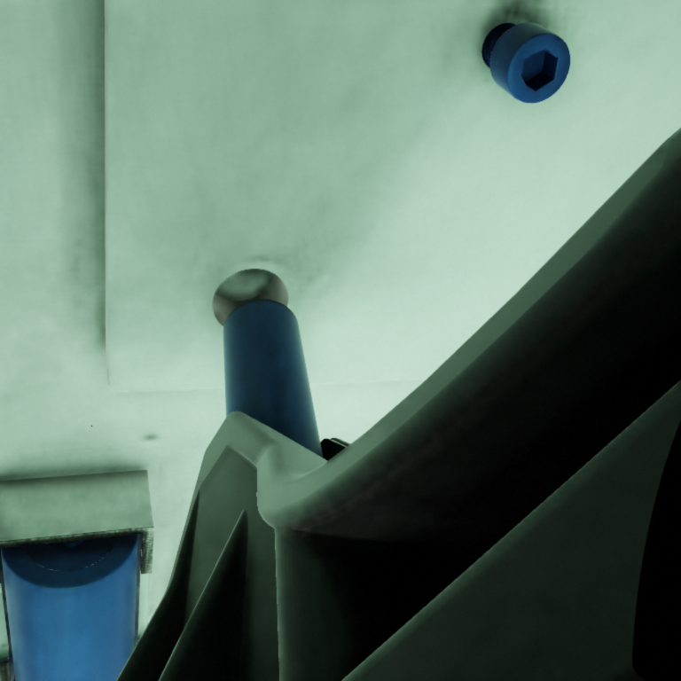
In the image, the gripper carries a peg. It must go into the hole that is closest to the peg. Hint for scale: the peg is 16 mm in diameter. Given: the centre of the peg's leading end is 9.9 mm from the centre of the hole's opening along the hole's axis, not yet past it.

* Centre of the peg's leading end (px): (261, 330)
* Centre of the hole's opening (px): (250, 302)
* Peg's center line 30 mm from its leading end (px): (271, 421)
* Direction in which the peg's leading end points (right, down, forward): [-0.14, -0.56, 0.82]
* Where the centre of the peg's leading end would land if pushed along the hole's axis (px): (252, 304)
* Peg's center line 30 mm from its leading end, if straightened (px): (293, 424)

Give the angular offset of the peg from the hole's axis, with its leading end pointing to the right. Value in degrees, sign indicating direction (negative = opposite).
7

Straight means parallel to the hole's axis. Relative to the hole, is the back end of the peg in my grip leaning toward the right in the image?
No

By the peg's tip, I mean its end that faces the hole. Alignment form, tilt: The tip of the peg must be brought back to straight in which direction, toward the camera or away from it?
The tip must be brought back 4° toward the camera.

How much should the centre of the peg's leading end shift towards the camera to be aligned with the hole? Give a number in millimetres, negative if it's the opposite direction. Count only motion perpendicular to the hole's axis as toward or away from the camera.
0.8

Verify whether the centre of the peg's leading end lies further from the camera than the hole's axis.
Yes
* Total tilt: 8°
